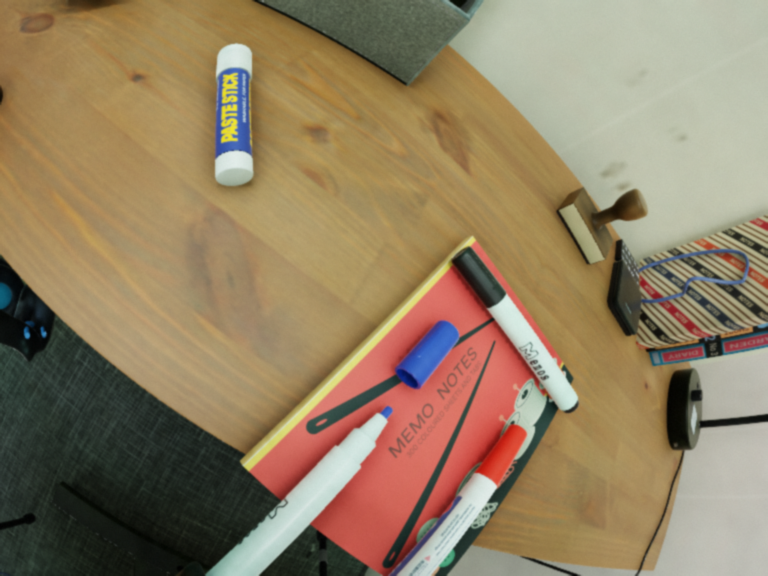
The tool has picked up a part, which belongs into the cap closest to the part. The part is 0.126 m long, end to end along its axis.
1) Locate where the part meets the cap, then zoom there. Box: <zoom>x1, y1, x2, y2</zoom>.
<zoom>340, 340, 470, 470</zoom>
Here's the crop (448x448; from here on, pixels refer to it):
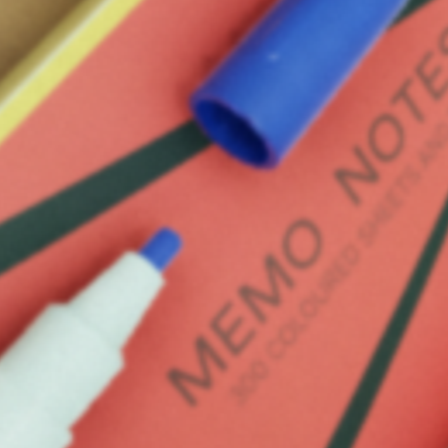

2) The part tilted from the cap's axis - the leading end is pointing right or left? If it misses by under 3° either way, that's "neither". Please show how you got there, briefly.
Leading end at [174, 234]
30 mm back along its center line: [22, 406]
If it were straight, that would be at [19, 404]
The difference has a component of 3.8 px right
At about 8.14 px/mm, that's 3.8 / 8.14 = 0.5 mm
Its back end leans asin(0.5 / 30) = 1° that way, so its leading end points left
Answer: neither

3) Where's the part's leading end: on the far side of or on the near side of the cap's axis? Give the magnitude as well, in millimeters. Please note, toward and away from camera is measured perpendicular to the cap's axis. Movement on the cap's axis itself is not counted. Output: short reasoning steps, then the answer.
Leading end at [174, 234], cap at [232, 132]
Gap along the axis ≈ 15.5 mm
Pushed straight in, it lands at [246, 150]
Its miss has a component of 4.8 px to the far side
Scale that way ≈ 2.83 px/mm
Offset = 4.8 / 2.83 = 1.7 mm
Answer: 1.7 mm to the far side

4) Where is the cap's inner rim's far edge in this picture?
[221, 145]

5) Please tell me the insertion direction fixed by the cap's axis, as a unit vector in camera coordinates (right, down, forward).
[0.63, -0.59, 0.50]

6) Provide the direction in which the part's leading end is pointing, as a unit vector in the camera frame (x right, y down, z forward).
[0.62, -0.59, 0.51]
